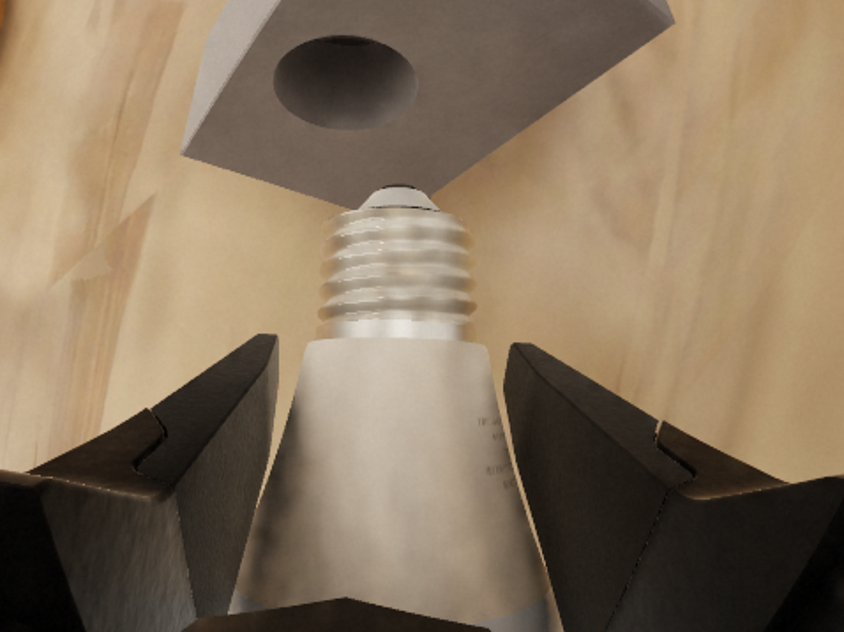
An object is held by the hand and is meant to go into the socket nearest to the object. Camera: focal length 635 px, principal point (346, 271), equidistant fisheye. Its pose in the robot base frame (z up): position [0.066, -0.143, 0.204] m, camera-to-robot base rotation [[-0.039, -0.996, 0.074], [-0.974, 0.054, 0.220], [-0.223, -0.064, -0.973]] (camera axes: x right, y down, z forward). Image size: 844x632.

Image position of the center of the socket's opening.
(345, 86)
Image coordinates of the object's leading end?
(399, 188)
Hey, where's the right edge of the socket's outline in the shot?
(417, 89)
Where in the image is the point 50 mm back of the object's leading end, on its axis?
(392, 484)
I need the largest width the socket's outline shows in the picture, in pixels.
145 px
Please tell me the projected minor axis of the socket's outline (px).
94 px
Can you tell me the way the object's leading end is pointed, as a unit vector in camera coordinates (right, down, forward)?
[0.03, -0.98, 0.21]
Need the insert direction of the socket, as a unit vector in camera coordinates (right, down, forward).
[0.04, -0.91, 0.41]
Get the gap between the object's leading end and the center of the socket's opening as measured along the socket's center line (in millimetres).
23.7 mm
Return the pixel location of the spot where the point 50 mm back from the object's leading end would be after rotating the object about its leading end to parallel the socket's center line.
(394, 485)
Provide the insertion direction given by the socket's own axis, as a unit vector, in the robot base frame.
[0.94, 0.00, -0.35]
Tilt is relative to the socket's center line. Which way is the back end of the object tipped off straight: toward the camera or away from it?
The back end is tipped away from the camera.
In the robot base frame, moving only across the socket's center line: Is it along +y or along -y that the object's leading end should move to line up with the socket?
+y
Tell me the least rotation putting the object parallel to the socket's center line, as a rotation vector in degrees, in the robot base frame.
[1, 12, 2]
